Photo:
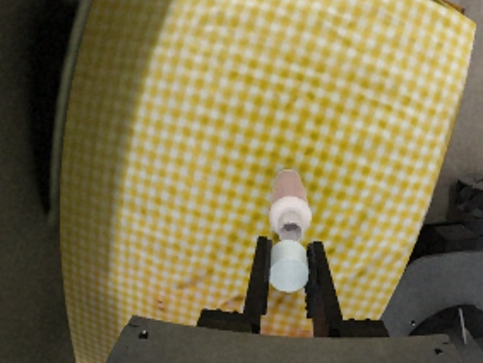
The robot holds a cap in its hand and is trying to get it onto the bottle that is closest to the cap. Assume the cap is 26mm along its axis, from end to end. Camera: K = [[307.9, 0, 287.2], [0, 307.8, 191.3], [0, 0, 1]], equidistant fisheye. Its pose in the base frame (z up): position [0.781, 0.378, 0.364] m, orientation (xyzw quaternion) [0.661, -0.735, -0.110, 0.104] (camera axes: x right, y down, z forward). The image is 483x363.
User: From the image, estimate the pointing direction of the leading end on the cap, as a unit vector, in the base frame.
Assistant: [0.00, 0.01, -1.00]
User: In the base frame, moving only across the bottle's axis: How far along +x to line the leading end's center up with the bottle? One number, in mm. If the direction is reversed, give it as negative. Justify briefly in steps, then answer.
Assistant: Move right ≈ 2.8 mm, along [-0.08, -1.00, 0.00]
Move farther from the camera ≈ -4.7 mm, along [-1.00, 0.08, 0.00]
x: 2.8 × -0.08 + -4.7 × -1.0 = 4.5 mm
=> 4.5
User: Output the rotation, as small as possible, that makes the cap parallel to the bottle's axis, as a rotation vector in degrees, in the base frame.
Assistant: [-1, 0, 0]
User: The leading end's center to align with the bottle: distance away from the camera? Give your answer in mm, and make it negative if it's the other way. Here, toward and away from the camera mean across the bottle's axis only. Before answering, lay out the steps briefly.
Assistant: Leading end at (287, 256), bottle at (291, 232)
Gap along the axis ≈ 28.2 mm
Pushed straight on, it lands at (287, 238)
Its miss has a component of 5.4 px farther from the camera
Scale that way ≈ 1.16 px/mm
Offset = 5.4 / 1.16 = 4.7 mm
=> -4.7
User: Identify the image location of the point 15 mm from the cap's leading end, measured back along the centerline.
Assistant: (288, 267)
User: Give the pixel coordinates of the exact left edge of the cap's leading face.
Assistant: (269, 256)
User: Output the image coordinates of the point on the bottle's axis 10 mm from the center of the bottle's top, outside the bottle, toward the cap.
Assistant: (291, 238)
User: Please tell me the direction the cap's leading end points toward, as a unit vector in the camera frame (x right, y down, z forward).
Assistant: [-0.02, -0.30, 0.95]
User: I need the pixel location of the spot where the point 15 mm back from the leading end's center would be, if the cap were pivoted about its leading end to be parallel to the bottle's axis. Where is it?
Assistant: (288, 267)
